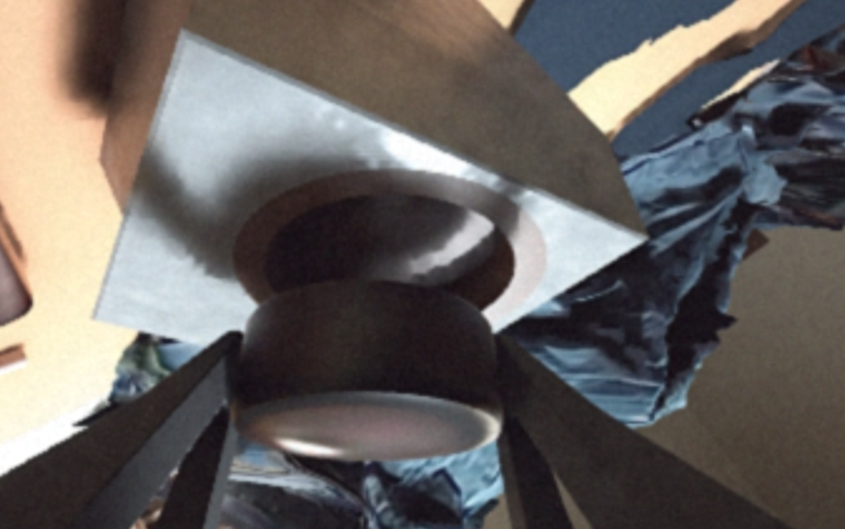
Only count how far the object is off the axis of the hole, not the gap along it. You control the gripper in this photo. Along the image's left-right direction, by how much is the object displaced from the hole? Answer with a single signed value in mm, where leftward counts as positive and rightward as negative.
+4.3 mm
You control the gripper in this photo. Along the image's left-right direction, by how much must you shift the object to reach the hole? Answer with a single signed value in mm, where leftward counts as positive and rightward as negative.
-4.3 mm
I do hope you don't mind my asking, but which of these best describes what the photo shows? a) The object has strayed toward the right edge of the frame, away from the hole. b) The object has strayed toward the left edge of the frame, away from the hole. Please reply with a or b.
b
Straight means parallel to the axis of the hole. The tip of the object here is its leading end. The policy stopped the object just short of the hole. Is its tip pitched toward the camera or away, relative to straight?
Its tip is pitched toward the camera.
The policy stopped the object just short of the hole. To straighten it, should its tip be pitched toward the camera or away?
Its tip should be pitched away from the camera.
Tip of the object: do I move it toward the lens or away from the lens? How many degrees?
Away from the lens, 3°
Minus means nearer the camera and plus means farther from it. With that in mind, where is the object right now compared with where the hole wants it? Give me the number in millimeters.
+9.0 mm
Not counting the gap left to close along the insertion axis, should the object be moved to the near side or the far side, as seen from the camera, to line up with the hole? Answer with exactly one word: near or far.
near
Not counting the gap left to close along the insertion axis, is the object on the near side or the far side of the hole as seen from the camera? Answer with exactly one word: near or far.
far
